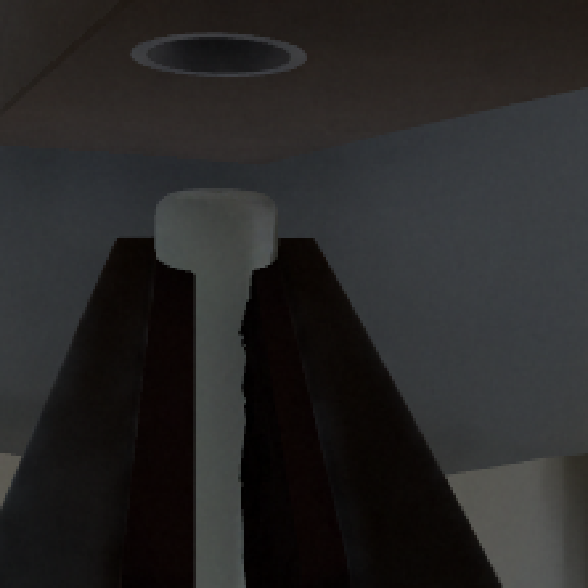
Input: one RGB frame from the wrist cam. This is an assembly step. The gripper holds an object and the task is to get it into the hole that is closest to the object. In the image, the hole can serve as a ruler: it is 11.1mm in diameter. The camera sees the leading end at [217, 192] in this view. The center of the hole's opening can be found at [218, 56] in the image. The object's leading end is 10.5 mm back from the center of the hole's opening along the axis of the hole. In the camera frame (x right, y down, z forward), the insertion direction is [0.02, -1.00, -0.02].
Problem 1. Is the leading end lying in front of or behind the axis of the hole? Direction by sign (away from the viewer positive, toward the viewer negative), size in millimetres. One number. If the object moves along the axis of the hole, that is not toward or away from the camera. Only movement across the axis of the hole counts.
2.0
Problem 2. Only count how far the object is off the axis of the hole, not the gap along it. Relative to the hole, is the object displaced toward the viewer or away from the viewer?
Away from the viewer
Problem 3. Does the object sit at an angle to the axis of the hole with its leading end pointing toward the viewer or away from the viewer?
Toward
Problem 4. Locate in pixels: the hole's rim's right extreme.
[291, 58]
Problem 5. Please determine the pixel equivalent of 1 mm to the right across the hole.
12.9
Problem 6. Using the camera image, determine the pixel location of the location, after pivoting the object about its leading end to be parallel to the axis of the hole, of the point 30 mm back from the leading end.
[207, 568]
